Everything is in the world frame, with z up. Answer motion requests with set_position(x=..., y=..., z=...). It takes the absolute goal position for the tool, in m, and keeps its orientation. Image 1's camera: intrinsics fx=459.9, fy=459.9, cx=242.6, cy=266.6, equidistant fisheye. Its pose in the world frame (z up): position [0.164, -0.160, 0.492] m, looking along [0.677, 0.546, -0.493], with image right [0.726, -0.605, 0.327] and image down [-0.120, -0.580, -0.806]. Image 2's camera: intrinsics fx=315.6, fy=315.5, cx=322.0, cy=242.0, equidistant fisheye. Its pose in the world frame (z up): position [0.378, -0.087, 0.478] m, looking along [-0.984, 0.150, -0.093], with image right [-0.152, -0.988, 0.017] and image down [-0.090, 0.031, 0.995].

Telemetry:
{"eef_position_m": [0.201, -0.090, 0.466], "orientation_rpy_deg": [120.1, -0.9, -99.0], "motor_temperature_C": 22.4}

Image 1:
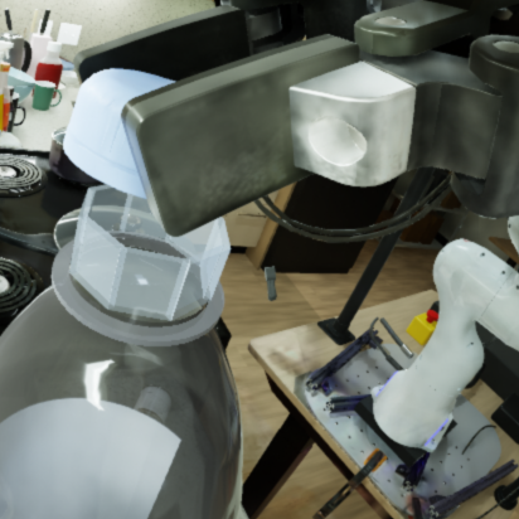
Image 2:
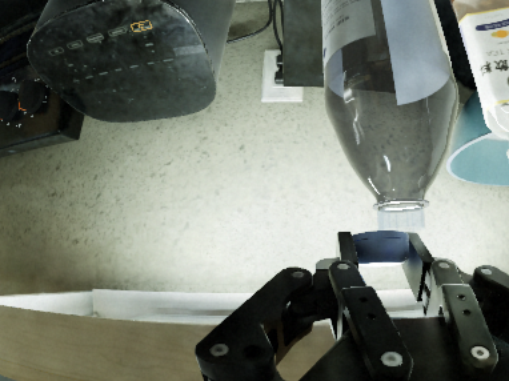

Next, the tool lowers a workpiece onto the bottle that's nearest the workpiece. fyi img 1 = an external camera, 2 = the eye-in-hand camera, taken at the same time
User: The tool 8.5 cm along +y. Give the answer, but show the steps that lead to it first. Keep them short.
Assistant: Now at [0.201, -0.090, 0.466]
Move by [0.000, 0.085, 0.000]
x: 0.201 + 0.000 = 0.201
y: -0.090 + 0.085 = -0.005
z: 0.466 + 0.000 = 0.466
So: set_position(x=0.201, y=-0.005, z=0.466)
